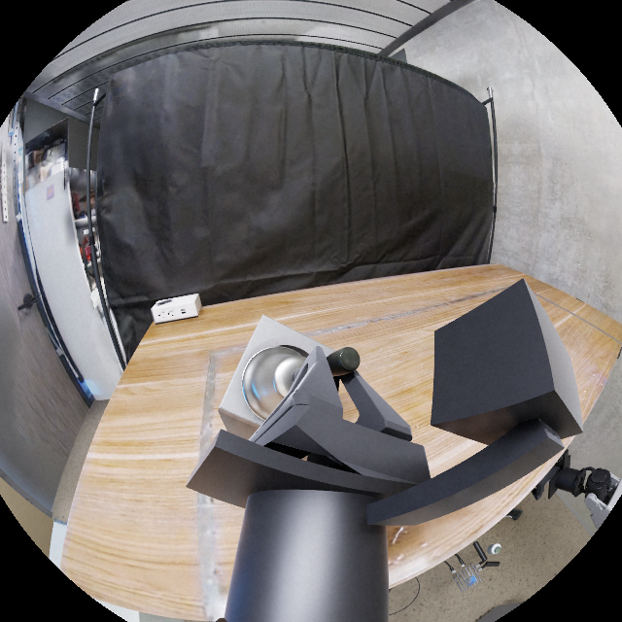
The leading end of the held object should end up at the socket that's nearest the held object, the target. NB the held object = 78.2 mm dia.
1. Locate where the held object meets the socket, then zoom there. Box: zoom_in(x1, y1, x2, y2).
zoom_in(220, 300, 400, 480)
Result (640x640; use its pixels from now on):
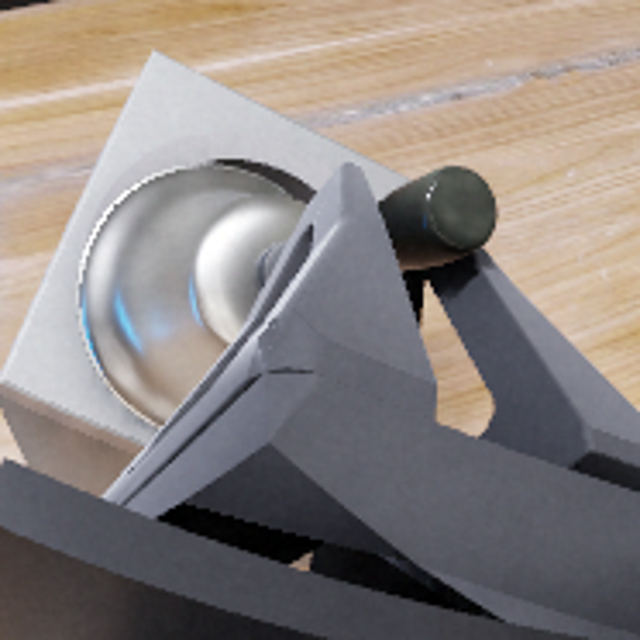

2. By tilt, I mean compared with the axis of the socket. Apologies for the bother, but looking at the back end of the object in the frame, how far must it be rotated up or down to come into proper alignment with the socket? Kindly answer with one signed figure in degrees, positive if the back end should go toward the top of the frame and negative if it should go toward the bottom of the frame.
+5°

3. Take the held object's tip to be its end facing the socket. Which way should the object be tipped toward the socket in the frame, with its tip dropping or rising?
dropping

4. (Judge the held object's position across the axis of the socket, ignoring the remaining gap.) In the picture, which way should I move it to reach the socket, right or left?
right

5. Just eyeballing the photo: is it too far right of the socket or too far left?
It's too far left.

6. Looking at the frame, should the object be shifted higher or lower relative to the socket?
Higher

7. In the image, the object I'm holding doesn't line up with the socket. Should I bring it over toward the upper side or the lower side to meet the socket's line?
upper
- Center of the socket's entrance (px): (246, 287)
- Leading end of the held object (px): (215, 301)
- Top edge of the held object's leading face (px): (224, 167)
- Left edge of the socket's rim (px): (112, 269)
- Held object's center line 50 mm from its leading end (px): (280, 277)
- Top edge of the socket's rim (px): (250, 160)
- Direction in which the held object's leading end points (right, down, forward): [-0.40, 0.38, 0.84]
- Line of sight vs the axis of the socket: 23 degrees

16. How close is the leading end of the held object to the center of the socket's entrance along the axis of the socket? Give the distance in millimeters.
Unclear at this size: roughly 0 to 26 mm. A closer look would help.
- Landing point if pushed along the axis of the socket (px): (208, 305)
